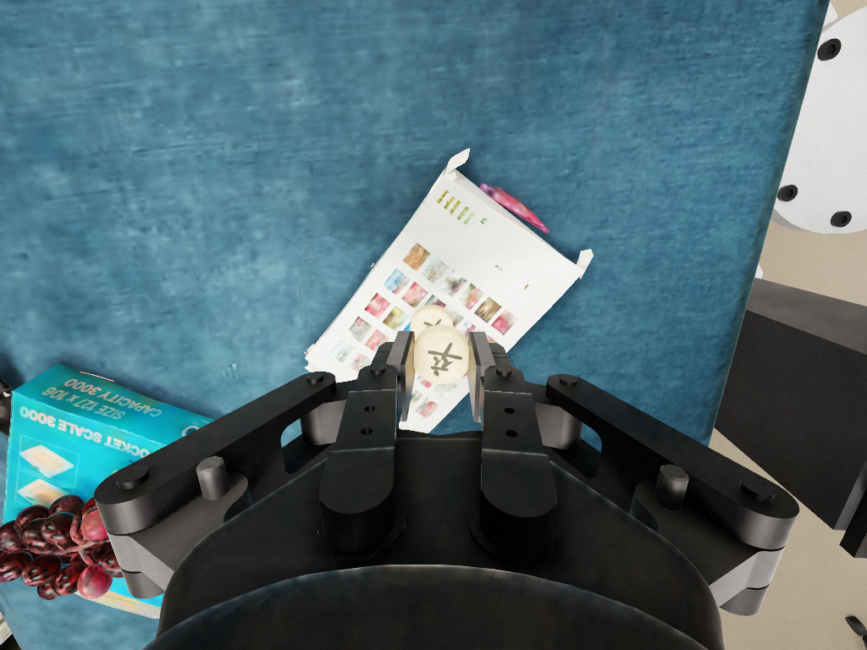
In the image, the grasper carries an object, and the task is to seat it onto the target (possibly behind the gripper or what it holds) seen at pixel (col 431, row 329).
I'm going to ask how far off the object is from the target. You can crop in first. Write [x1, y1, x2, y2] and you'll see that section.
[330, 250, 490, 410]
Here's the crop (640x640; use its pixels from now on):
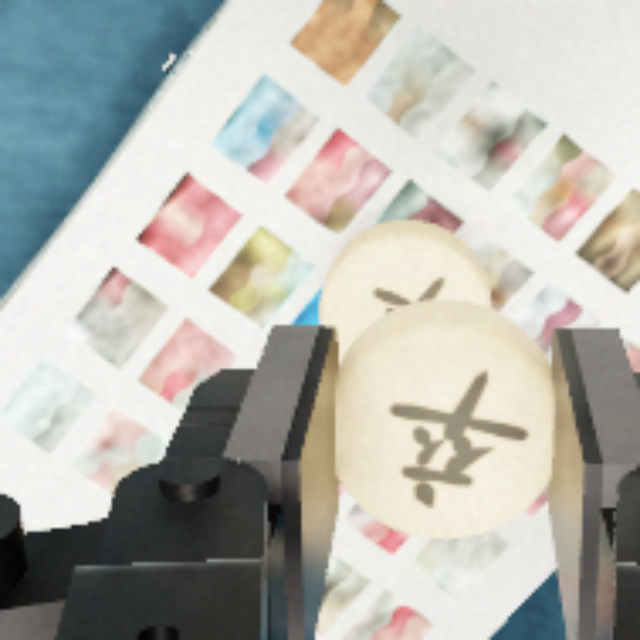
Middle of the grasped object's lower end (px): (444, 401)
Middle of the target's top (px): (405, 319)
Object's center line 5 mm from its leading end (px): (444, 419)
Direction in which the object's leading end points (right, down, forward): [0.03, -0.34, 0.94]
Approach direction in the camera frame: [0.03, -0.33, 0.94]
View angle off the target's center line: 20°
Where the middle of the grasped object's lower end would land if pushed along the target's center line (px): (448, 267)
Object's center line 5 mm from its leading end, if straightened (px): (444, 419)
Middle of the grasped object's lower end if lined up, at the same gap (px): (389, 465)
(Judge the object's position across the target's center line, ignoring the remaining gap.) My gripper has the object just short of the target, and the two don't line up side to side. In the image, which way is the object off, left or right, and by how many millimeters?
Right, 5.7 mm
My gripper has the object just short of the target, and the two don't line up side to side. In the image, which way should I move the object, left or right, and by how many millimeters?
Left, 5.7 mm
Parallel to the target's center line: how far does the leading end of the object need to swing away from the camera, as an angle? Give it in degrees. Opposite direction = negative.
1
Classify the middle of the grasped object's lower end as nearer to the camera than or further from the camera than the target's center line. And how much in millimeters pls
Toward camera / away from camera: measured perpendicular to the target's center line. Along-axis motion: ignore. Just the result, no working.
Nearer, 8.3 mm
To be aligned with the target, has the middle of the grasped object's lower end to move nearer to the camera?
No
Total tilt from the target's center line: 1°
